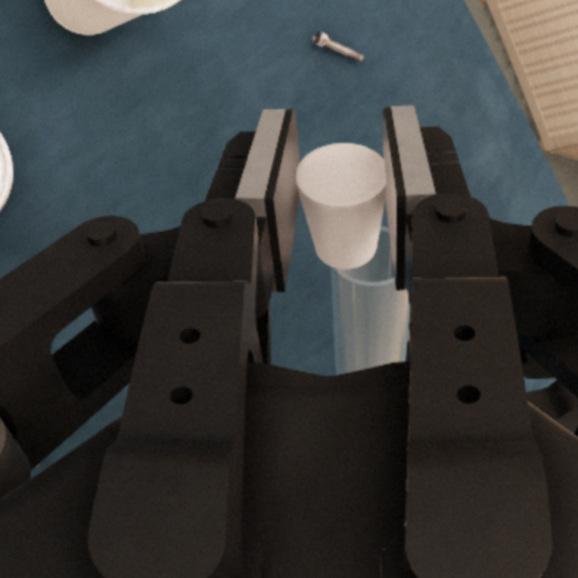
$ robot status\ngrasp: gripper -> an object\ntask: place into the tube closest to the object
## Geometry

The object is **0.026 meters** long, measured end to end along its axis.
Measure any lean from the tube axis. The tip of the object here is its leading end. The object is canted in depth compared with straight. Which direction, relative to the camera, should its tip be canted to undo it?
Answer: Toward the camera

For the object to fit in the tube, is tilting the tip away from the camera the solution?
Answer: No

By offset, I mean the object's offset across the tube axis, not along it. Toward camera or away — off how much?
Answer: 1.3 mm away from the camera.

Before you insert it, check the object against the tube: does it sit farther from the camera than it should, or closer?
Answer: Farther

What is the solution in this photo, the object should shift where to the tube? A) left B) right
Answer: B

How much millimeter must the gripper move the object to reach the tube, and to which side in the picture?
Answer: 6.6 mm to the right

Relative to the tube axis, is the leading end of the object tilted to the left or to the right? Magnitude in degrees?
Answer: 1.1° right

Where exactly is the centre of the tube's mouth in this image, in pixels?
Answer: [372, 252]

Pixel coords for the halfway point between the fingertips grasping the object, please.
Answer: [340, 160]

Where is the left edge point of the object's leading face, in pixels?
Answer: [315, 247]

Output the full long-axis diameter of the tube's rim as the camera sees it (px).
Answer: 75

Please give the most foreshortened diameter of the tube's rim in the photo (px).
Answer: 53

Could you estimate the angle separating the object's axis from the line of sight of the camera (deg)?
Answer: 39.7

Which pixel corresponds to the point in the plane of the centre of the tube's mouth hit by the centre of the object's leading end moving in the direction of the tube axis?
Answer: [346, 249]

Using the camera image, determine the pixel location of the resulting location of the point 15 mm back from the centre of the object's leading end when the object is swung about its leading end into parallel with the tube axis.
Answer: [345, 202]
